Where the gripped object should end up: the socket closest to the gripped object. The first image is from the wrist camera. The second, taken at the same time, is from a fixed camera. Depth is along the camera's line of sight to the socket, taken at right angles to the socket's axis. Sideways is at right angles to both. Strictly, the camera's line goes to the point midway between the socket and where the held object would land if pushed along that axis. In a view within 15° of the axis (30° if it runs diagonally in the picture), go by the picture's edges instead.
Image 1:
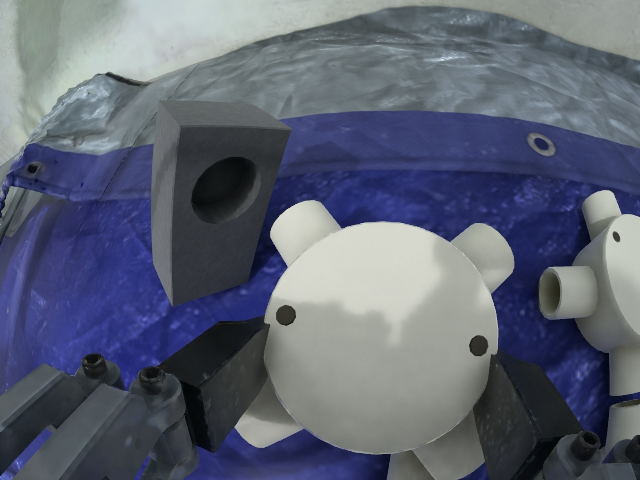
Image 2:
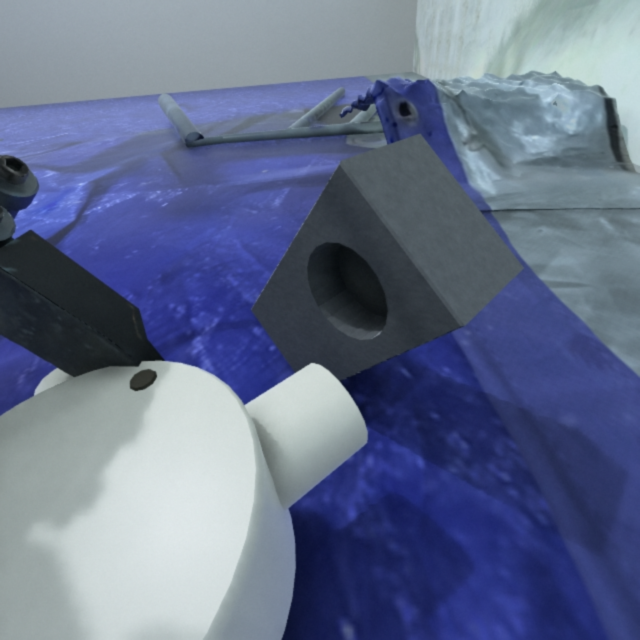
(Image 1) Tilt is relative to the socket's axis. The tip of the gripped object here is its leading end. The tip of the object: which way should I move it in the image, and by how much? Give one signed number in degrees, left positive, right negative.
9°
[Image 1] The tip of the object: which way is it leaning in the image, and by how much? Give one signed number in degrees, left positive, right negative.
-9°
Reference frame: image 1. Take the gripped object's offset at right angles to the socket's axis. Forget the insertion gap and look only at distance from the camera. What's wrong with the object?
Too far from the camera.
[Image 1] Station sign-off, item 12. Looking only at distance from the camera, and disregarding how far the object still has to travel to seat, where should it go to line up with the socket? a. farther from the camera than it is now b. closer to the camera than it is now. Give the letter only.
b
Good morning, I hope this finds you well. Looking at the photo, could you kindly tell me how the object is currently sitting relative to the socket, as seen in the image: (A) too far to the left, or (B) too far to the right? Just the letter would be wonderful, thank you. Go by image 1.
B
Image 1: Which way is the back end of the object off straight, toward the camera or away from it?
Away from the camera, by 4°.
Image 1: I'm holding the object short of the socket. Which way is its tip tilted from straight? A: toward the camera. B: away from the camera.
A
